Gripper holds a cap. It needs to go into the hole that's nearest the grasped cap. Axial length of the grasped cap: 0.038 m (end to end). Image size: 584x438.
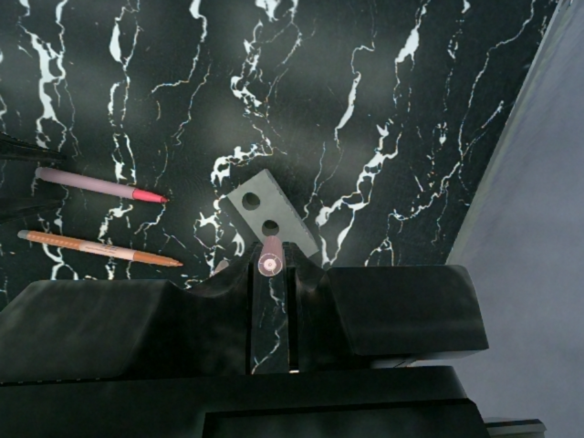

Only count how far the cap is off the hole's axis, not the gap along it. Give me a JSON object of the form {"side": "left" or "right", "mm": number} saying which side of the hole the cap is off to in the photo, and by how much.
{"side": "right", "mm": 3}

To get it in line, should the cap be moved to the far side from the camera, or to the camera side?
To the camera side, 2 mm.

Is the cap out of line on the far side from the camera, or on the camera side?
On the far side from the camera, 2 mm.

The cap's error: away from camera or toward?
Away from the camera.

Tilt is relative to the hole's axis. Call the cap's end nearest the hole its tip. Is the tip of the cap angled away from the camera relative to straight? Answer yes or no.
yes

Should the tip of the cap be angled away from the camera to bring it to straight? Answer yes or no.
no

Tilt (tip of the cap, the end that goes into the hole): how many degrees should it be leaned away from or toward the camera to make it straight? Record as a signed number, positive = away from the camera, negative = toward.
-4°
